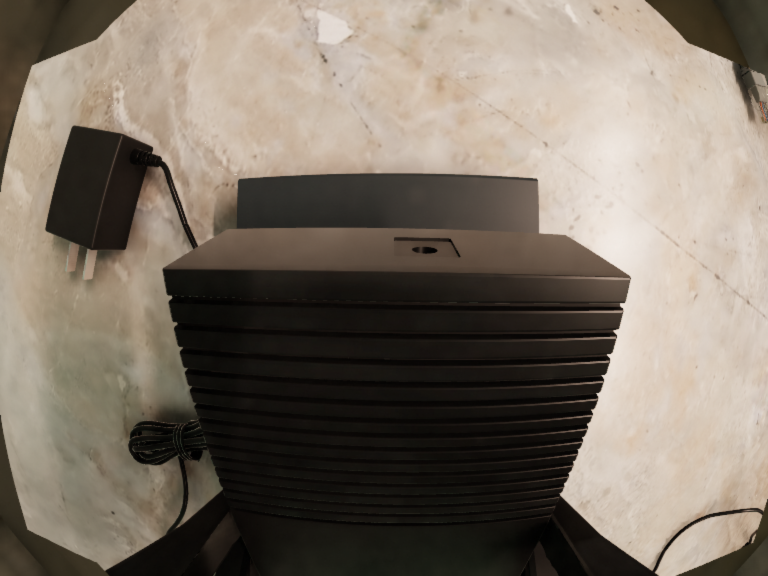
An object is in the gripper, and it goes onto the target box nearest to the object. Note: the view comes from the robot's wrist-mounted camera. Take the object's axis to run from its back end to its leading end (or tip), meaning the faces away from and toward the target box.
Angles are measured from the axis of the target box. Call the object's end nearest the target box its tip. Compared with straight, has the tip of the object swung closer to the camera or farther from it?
closer
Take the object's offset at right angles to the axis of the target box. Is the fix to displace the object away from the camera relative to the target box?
No
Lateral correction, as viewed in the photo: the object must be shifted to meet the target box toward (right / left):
Left
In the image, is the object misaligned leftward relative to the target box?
No
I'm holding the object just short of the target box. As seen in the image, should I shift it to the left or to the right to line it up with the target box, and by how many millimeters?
To the left, 1.6 mm
